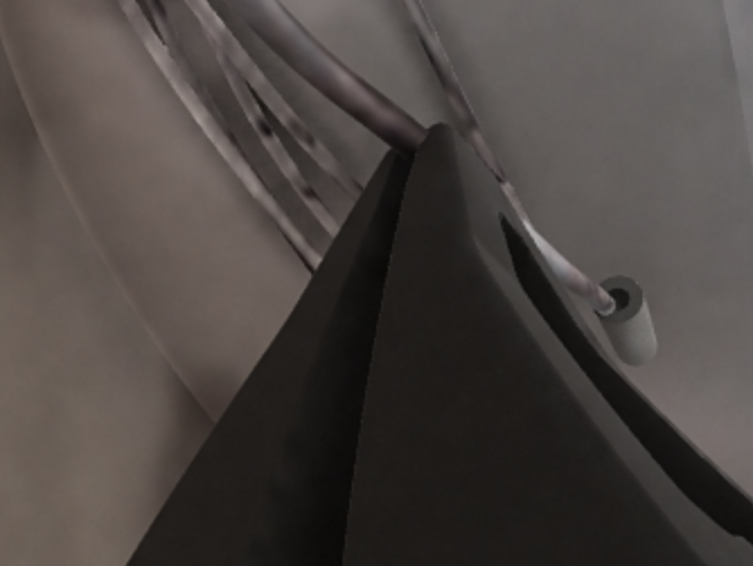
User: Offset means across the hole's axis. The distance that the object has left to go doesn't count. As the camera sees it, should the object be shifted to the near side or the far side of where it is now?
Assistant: the far side
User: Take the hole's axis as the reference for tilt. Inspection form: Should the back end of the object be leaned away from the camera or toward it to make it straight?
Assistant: The back end should be leaned 2° away from the camera.
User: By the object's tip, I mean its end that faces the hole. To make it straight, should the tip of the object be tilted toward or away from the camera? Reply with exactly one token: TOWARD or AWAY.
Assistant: TOWARD
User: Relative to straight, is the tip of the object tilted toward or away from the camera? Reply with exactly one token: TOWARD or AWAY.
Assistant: AWAY
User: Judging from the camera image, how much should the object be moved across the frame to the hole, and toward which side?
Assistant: 3.2 mm toward the right
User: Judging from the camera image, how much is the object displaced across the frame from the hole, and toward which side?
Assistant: 3.2 mm toward the left
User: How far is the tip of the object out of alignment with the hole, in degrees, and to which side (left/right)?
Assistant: 11 degrees, right
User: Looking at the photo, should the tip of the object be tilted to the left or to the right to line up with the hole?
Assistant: To the left.
